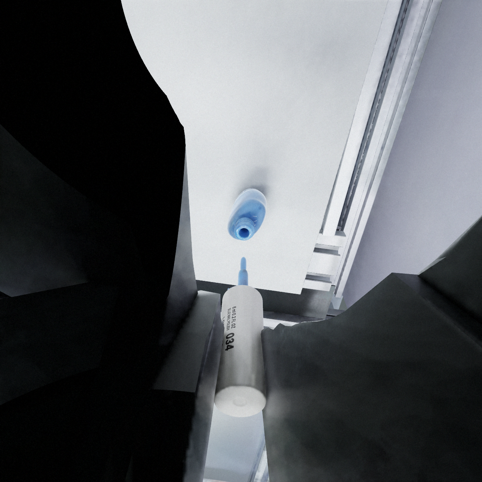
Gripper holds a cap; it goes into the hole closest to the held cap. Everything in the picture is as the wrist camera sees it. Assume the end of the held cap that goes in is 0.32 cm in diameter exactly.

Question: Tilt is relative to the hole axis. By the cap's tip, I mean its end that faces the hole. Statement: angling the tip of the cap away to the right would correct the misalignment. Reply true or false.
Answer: true

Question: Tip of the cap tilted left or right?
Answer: Left

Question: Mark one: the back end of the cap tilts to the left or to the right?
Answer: right

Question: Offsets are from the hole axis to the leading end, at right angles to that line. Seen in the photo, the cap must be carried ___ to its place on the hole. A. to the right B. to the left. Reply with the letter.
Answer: B
